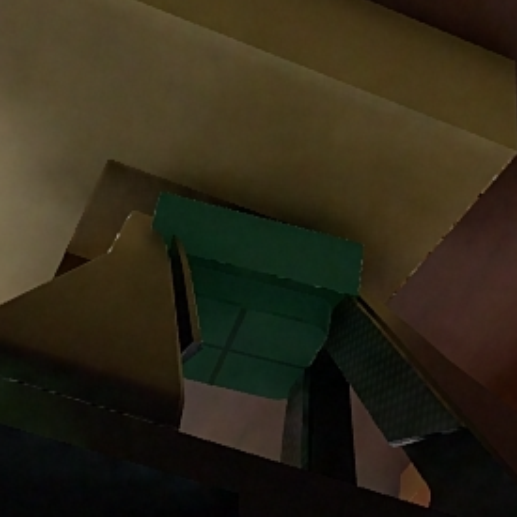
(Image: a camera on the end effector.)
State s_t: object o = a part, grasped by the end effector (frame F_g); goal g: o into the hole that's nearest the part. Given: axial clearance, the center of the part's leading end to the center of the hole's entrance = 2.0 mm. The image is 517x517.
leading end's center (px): [240, 271]
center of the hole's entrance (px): [184, 265]
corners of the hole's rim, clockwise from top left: [108, 158], [334, 240], [248, 354], [48, 288]
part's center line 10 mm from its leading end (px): [230, 325]
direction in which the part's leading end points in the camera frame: [0.13, -0.77, 0.63]
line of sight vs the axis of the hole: 53°
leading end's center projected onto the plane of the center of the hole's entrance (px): [242, 261]
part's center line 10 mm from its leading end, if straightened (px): [231, 323]
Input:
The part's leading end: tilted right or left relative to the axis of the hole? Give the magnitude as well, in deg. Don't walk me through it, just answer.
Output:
0°
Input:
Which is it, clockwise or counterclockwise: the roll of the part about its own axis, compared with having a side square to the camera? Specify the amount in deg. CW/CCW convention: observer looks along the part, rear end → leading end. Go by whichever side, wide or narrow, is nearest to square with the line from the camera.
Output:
7° clockwise
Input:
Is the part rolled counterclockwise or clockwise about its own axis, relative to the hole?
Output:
counterclockwise
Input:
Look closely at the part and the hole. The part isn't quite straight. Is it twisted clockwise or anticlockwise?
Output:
anticlockwise
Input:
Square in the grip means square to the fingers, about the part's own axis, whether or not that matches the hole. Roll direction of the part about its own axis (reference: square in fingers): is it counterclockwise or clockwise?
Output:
counterclockwise
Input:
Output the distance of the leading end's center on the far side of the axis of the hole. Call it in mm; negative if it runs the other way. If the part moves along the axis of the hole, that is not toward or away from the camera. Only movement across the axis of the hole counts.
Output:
-4
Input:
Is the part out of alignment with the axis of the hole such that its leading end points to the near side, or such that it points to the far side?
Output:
near side
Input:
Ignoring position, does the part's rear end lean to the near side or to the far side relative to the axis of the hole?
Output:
far side
